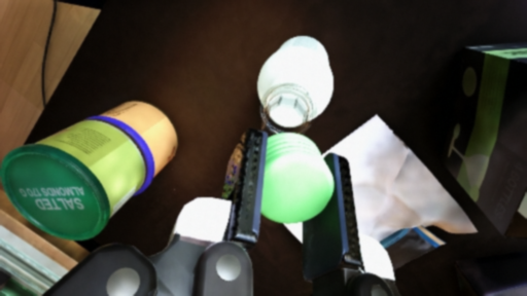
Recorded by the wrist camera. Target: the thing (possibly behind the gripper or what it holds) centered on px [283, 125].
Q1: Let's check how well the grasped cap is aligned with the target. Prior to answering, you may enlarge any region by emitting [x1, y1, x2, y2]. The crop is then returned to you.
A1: [250, 60, 390, 200]
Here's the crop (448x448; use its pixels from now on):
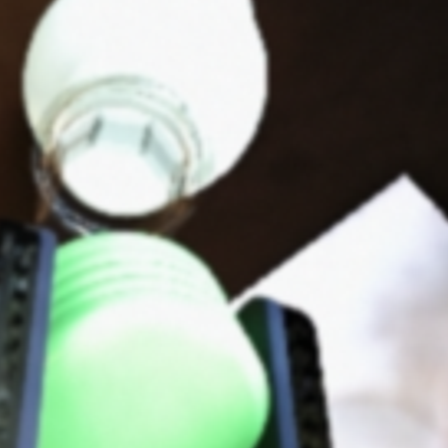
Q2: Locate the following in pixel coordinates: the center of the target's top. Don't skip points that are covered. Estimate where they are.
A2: (106, 209)
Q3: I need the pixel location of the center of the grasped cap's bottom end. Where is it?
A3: (110, 332)
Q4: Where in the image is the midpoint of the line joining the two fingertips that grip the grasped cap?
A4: (115, 314)
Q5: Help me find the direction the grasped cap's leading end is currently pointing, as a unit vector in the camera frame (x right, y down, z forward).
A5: [-0.09, -0.45, 0.89]
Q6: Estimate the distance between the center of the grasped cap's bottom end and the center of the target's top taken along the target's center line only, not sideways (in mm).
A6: 26.7 mm
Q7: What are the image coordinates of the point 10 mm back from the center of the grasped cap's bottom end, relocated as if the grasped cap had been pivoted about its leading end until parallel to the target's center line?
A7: (100, 379)
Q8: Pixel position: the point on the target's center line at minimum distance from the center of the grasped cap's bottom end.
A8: (80, 298)
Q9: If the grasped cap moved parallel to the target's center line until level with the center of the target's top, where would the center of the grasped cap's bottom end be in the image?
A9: (130, 238)
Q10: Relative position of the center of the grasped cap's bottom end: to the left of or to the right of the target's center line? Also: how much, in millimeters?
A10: right, 4.1 mm
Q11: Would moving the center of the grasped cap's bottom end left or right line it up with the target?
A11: left
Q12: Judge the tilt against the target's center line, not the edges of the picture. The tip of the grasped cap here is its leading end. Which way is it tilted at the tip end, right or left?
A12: left
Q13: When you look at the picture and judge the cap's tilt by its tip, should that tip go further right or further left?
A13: The tip should go further right.
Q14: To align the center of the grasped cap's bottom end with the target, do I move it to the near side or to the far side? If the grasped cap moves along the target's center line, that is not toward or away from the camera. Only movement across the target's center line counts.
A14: near side
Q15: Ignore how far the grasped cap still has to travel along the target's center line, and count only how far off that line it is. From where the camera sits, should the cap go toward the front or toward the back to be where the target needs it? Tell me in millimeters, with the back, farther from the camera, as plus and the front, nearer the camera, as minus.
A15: -3.2 mm
